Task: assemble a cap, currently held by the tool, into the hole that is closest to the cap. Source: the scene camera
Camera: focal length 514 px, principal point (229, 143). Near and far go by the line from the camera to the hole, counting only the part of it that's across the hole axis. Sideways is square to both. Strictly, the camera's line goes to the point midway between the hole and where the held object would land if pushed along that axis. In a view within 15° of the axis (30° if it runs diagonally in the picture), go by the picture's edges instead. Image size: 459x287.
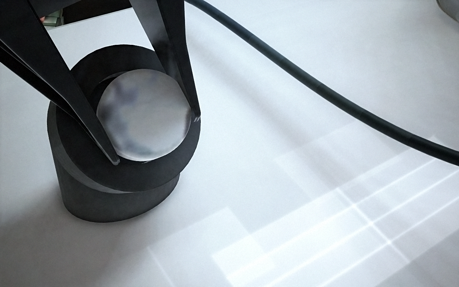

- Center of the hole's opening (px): (133, 117)
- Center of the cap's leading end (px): (141, 118)
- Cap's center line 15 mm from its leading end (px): (145, 114)
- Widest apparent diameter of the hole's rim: 95 px
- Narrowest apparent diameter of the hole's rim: 90 px
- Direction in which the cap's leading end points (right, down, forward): [-0.29, 0.07, 0.95]
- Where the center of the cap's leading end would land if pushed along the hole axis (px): (135, 121)
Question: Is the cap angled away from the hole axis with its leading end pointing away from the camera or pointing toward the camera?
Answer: Away
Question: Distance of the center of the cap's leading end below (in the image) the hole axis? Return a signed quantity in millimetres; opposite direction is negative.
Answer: 2.1
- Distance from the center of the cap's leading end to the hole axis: 2.1 mm
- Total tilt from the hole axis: 11.7 degrees
